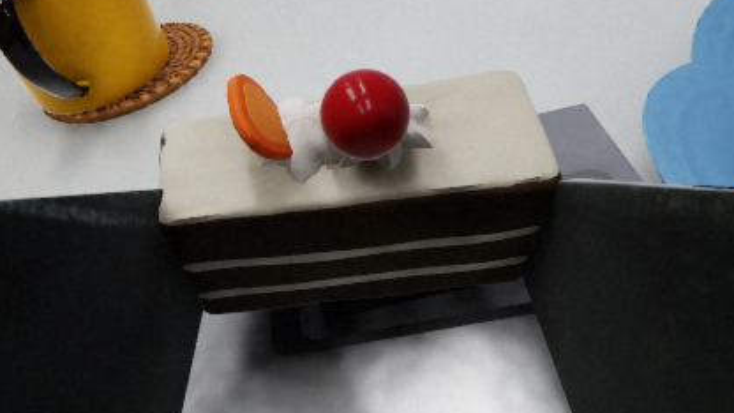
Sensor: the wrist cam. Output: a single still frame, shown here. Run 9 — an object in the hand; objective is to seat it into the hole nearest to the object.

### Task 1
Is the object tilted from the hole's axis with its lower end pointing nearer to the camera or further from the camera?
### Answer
Further
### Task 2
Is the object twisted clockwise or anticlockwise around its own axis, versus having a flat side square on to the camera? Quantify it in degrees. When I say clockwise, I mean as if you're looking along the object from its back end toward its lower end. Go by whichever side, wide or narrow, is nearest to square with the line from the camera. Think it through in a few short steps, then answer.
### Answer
Across its lower end, its midline runs from (205, 266) to (503, 229)
Square to the camera, that would run from (206, 255) to (506, 240)
So it's rolled about 5° anticlockwise
=> Anticlockwise, 5°
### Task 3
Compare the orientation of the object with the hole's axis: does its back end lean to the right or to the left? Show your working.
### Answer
Lower end at (355, 247)
50 mm back along its center line: (346, 77)
If it were straight, that would be at (291, 40)
The difference has a component of 48.7 px to the right
At about 6.51 px/mm, that's 48.7 / 6.51 = 7.5 mm
Its back end leans asin(7.5 / 50) = 9° that way, so its lower end points to the left
=> Right
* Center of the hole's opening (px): (451, 259)
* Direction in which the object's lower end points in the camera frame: [0.05, 0.59, 0.80]
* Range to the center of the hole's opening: 13.3 cm
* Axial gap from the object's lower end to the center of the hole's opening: 9.2 mm
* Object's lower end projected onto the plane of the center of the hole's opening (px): (363, 275)
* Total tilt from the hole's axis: 17°
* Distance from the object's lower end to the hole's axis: 19.6 mm
